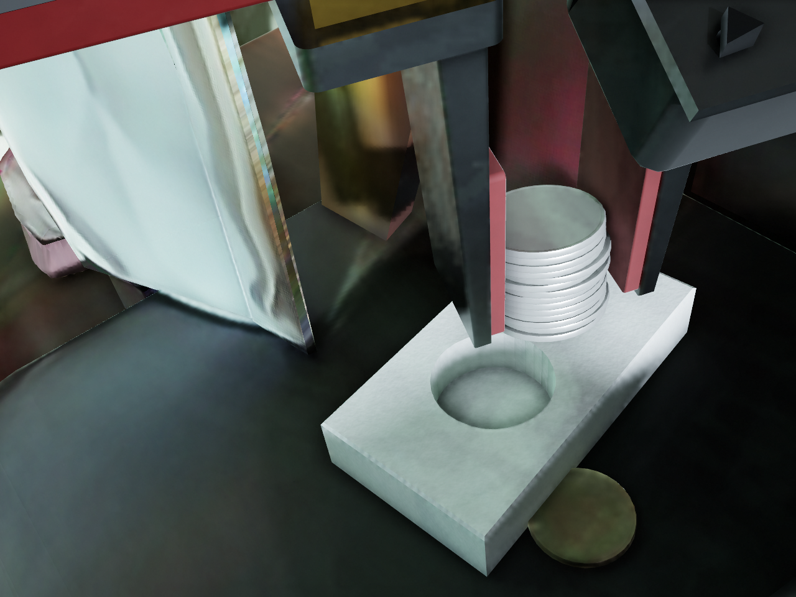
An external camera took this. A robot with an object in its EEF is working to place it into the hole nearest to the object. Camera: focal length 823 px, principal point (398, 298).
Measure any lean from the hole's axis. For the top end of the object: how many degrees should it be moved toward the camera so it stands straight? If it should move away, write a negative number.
+9°
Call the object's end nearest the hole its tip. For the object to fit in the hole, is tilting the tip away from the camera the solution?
Yes
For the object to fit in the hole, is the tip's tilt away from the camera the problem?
No
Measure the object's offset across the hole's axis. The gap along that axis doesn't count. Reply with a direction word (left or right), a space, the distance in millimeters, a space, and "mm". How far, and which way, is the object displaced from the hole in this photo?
right 12 mm
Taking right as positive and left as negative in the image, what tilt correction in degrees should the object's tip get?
-4°
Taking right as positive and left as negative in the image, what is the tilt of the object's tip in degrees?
4°
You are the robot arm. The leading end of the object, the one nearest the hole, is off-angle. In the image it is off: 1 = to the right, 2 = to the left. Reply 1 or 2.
1
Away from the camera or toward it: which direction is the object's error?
Away from the camera.
